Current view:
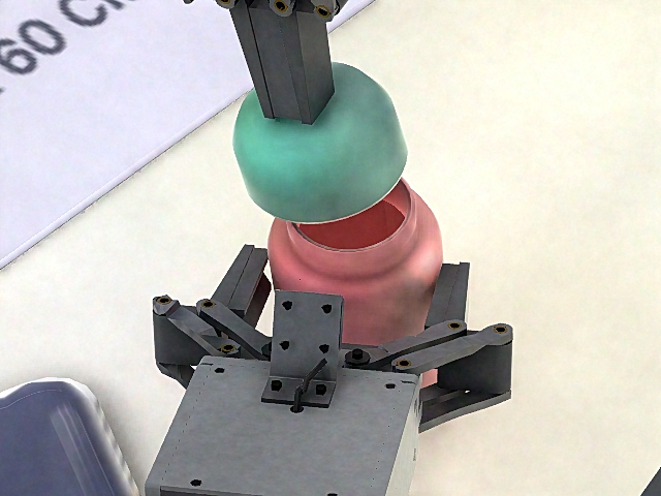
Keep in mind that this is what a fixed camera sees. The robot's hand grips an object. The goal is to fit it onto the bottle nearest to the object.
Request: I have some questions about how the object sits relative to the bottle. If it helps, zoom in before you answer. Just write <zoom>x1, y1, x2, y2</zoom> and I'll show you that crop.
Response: <zoom>130, 40, 430, 340</zoom>
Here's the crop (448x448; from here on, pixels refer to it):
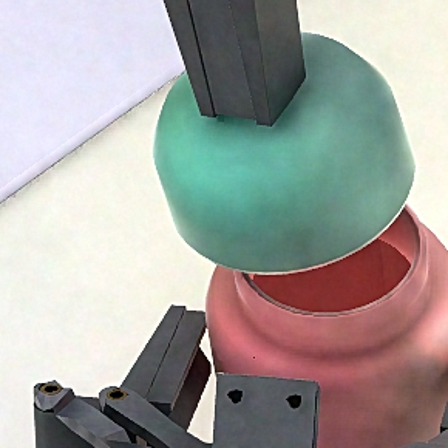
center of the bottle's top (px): (328, 245)
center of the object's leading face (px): (293, 188)
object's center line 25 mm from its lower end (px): (273, 127)
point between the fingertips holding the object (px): (252, 89)
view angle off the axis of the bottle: 40.8°
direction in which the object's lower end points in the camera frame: [0.23, 0.67, 0.70]
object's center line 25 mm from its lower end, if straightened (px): (286, 130)
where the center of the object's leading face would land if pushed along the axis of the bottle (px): (296, 211)
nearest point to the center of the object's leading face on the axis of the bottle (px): (325, 222)
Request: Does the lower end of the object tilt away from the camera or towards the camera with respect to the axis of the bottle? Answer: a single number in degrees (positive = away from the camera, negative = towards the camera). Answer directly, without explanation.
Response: -4.9
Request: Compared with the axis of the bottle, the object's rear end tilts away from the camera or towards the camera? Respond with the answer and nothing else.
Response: away
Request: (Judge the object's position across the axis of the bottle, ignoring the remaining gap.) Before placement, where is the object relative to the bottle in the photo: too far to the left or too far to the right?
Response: It's too far to the left.
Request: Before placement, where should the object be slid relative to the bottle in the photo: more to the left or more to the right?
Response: It should be slid more to the right.
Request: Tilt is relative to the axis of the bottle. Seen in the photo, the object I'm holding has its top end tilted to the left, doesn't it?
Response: Yes
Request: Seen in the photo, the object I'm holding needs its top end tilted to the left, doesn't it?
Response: No
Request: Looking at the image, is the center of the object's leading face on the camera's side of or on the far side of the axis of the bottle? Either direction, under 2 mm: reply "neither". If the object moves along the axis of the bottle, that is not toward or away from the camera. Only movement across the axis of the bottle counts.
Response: far side
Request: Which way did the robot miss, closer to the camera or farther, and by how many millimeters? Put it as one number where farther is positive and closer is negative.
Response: +15 mm
